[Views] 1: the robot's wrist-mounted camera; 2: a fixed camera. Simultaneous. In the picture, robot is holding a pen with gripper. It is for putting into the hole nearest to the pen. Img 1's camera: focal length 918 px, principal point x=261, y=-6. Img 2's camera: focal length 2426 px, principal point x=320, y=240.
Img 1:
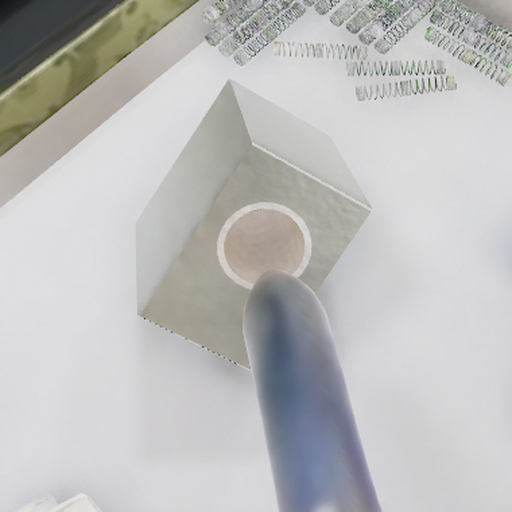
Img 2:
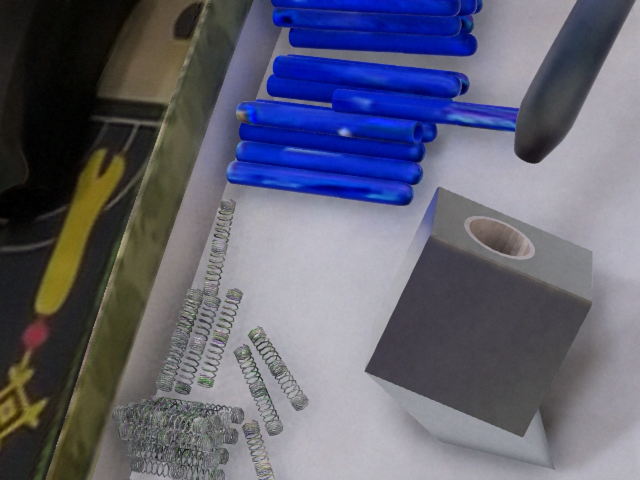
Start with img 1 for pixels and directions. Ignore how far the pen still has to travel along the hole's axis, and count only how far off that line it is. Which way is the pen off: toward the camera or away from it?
Toward the camera, 5.3 mm.
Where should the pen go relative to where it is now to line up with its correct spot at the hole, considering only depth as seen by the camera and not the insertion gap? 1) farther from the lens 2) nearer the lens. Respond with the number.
1
